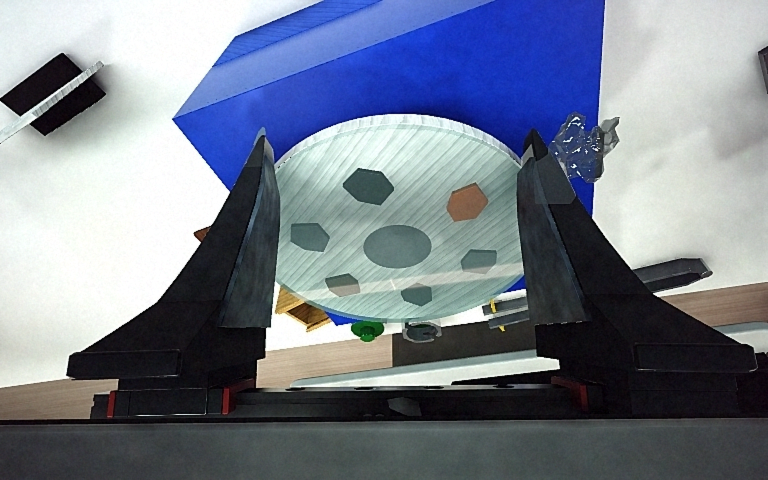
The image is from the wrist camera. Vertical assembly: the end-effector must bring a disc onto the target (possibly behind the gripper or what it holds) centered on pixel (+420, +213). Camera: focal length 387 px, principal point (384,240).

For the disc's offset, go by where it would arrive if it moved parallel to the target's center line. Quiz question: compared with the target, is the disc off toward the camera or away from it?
Toward it
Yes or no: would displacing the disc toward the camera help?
No
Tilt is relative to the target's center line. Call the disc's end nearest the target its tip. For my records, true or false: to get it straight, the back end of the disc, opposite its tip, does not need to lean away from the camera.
True
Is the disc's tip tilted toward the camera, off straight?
Yes.
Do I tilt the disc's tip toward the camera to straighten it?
No.
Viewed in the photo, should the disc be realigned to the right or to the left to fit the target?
Right
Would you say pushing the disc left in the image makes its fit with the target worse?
Yes
